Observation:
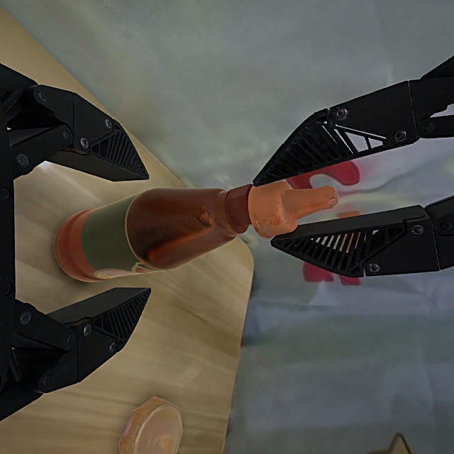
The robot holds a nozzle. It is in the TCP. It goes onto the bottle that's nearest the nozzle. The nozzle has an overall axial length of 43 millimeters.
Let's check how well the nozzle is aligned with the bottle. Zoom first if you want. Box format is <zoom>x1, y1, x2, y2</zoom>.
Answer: <zoom>240, 140, 380, 280</zoom>
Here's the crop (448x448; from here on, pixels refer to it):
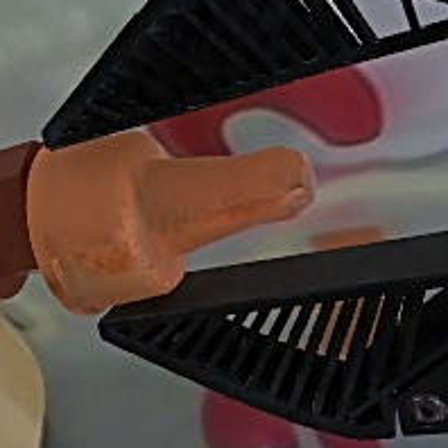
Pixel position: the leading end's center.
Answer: [69, 229]
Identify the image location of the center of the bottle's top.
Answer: [55, 203]
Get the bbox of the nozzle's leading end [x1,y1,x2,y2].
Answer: [24, 143, 108, 317]
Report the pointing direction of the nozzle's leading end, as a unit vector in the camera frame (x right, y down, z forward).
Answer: [-0.82, 0.16, 0.55]
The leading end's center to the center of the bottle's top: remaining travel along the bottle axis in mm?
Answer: 3 mm
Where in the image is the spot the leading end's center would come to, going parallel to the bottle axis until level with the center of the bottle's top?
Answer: [56, 232]
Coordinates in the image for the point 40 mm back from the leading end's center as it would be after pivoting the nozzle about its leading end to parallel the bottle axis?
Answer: [293, 178]
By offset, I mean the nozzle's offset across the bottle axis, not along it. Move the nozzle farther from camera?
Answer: Yes
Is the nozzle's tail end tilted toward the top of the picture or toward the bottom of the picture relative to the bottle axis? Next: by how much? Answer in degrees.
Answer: Down, 1°
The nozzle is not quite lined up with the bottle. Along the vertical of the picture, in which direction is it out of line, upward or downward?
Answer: Downward
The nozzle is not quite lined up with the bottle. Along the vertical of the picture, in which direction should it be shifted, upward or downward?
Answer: Upward
